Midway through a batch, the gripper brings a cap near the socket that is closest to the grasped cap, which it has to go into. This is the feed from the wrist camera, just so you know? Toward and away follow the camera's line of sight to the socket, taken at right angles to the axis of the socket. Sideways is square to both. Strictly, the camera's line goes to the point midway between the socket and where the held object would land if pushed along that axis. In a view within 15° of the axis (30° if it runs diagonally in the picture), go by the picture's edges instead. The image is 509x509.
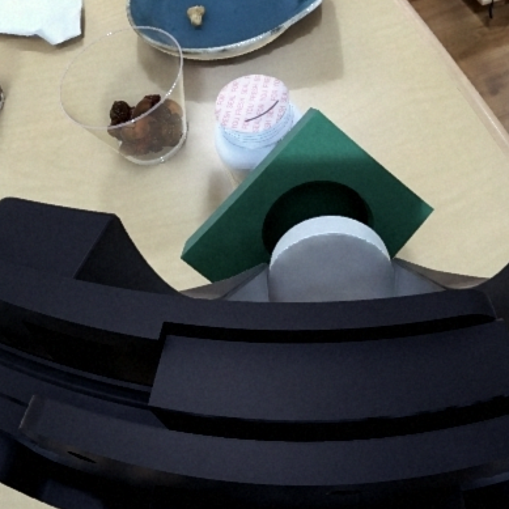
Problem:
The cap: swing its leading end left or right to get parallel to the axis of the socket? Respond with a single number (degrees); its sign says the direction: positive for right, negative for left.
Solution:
-10
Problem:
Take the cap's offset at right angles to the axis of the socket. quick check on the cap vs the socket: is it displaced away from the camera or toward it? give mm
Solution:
away from the camera, 9 mm
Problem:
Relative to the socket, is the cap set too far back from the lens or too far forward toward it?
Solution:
Too far back from the lens, 9 mm.
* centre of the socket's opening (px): [319, 234]
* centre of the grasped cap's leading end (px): [330, 268]
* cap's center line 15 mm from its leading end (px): [331, 287]
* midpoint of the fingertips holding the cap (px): [328, 271]
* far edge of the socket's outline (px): [342, 277]
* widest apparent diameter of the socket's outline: 114 px
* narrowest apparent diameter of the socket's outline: 102 px
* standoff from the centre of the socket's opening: 15 mm
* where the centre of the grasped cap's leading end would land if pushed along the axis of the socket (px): [322, 254]
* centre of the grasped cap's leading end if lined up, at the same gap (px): [327, 247]
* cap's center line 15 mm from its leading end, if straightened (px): [338, 285]
